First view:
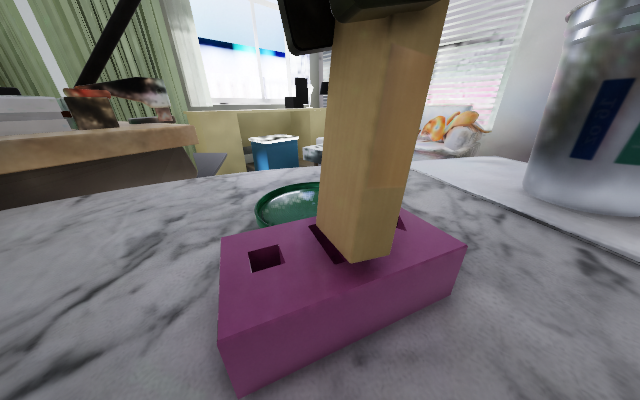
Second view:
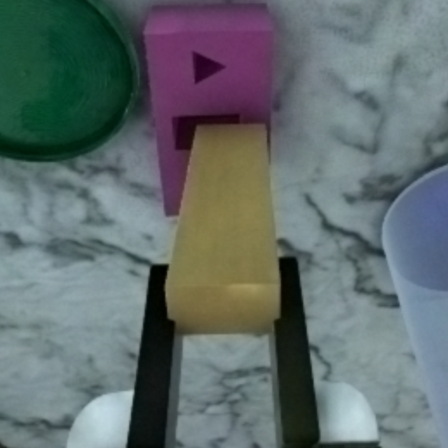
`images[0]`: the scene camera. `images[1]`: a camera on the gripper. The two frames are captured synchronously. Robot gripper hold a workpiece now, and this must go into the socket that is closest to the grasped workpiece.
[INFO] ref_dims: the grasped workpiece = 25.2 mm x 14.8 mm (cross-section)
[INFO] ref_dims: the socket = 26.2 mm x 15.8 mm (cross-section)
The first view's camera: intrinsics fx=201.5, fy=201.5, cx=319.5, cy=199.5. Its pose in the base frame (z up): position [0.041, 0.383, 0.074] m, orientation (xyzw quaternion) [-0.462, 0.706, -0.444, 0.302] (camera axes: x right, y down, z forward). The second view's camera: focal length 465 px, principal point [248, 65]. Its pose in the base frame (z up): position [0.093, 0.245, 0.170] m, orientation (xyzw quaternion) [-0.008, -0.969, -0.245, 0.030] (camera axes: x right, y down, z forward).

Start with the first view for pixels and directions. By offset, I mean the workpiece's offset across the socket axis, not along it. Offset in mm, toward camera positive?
7.9 mm
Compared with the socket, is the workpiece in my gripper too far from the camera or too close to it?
It's too close to the camera.
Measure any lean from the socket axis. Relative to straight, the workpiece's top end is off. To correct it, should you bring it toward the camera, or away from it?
toward
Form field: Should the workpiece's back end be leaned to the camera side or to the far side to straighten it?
The back end should be leaned 7° to the camera side.
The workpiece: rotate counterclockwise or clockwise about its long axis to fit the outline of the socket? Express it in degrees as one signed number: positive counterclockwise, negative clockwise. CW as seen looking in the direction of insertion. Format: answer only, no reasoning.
-1
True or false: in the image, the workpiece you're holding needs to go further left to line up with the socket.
True
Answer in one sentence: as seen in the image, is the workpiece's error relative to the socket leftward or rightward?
Its error is rightward.
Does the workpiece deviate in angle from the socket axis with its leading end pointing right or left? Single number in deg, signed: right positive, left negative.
-5
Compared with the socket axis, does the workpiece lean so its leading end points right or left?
left
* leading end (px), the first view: [348, 238]
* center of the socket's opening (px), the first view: [337, 237]
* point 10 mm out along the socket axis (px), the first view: [338, 215]
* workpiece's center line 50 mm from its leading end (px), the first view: [374, 74]
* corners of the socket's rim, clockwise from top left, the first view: [307, 225], [339, 218], [374, 252], [334, 265]
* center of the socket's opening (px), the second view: [207, 132]
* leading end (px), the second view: [231, 141]
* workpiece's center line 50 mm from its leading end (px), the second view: [227, 234]
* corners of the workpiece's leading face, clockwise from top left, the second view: [196, 124], [265, 122], [265, 157], [198, 159]
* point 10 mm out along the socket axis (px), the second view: [207, 149]
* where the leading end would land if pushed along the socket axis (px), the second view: [231, 132]
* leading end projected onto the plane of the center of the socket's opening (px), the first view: [348, 251]
